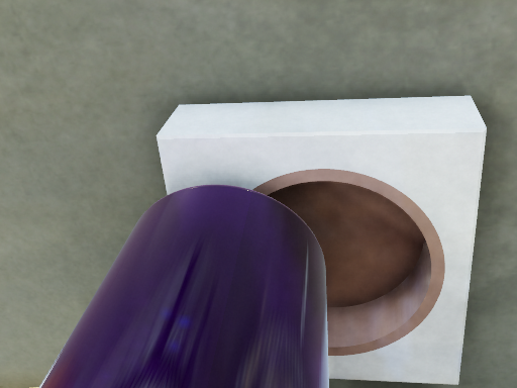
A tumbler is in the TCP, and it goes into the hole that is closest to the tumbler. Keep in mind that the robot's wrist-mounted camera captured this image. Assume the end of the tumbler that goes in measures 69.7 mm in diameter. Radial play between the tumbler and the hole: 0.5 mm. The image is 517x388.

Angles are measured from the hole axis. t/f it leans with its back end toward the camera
false
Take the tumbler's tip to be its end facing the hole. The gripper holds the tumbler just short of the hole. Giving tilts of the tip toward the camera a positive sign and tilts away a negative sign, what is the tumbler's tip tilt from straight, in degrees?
+4°
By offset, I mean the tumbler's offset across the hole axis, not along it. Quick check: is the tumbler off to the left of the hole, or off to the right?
It's off to the left.
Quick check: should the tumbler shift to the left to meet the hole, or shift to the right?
It should shift to the right.
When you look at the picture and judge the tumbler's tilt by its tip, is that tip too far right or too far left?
The tip is too far left.
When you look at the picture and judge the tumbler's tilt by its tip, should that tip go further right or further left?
The tip should go further right.
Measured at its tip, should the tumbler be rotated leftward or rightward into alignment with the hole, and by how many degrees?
Rightward, 2°
